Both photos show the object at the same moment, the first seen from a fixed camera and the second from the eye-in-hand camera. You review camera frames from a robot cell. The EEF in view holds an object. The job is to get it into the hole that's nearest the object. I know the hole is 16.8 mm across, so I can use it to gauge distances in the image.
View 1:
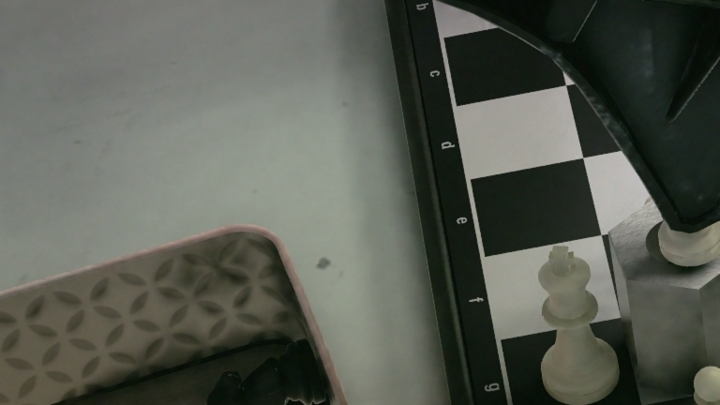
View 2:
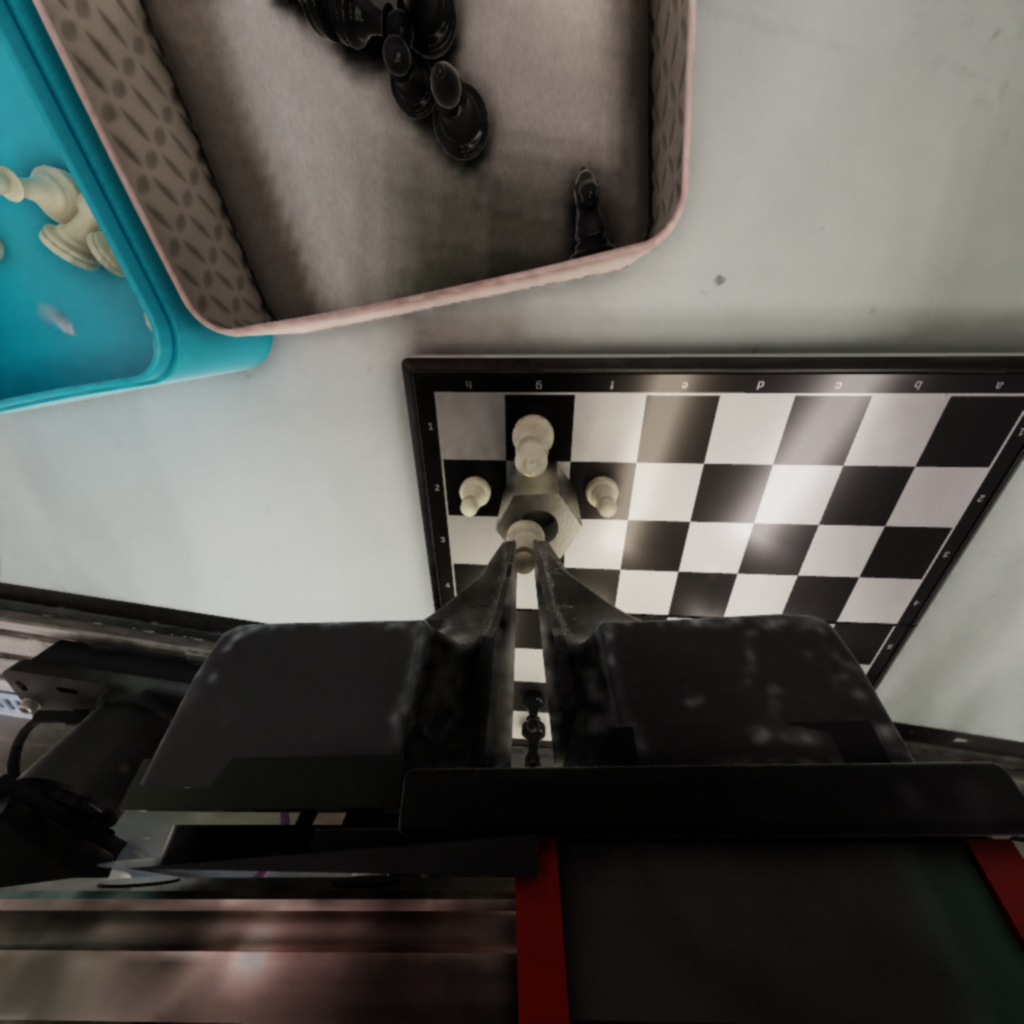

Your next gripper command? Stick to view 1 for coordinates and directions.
Move the object 3.0 mm to the left and 4.9 mm away from the viewer. Then guide it straight in.
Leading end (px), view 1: (692, 244)
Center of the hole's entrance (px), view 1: (679, 239)
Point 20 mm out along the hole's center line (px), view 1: (672, 180)
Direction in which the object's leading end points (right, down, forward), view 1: [0.19, 0.72, 0.66]
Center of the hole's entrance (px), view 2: (538, 528)
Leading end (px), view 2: (525, 536)
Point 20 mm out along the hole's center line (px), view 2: (537, 554)
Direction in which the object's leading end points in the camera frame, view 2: [0.07, -0.44, 0.90]
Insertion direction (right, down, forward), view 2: [0.07, -0.46, 0.89]
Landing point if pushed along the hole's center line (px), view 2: (526, 532)
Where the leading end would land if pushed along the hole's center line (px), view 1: (693, 252)

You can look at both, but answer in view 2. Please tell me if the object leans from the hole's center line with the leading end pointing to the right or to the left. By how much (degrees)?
0°

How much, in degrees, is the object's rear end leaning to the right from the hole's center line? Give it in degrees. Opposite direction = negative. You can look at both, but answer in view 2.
0
